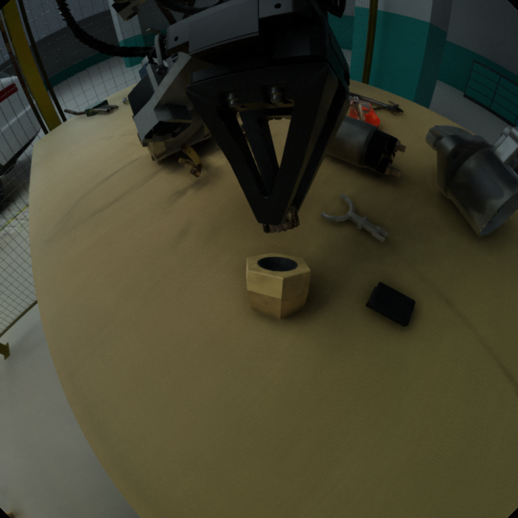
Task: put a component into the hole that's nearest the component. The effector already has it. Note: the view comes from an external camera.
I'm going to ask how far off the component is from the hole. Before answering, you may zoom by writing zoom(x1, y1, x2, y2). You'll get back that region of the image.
zoom(240, 200, 340, 300)
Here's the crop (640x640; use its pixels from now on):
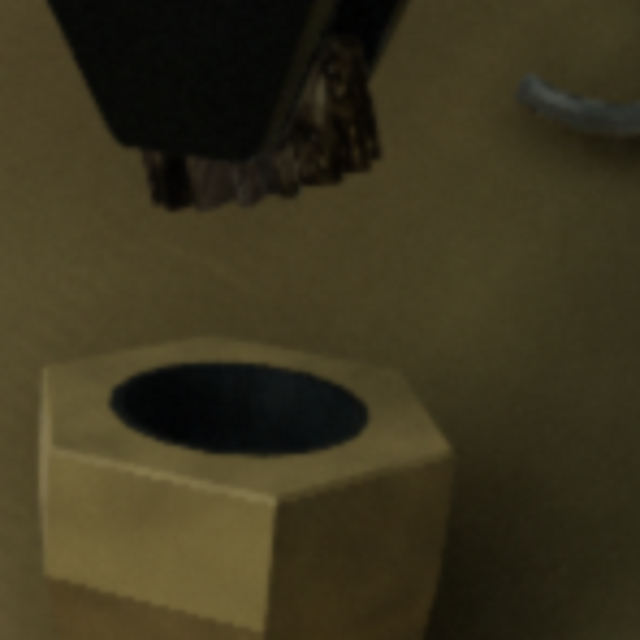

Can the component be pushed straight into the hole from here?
No. Swing the component's back end 15 degrees right, pivoting on its leading end. Move the component 1 mm left and 2 mm closer to the camera. Then slide it straight in.
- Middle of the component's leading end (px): [267, 176]
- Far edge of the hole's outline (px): [242, 366]
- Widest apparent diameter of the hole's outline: 234 px
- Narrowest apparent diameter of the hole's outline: 84 px
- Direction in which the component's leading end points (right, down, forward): [0.23, 0.93, 0.30]
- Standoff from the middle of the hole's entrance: 21 mm
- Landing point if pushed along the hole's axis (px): [251, 400]
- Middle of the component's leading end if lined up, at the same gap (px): [254, 179]
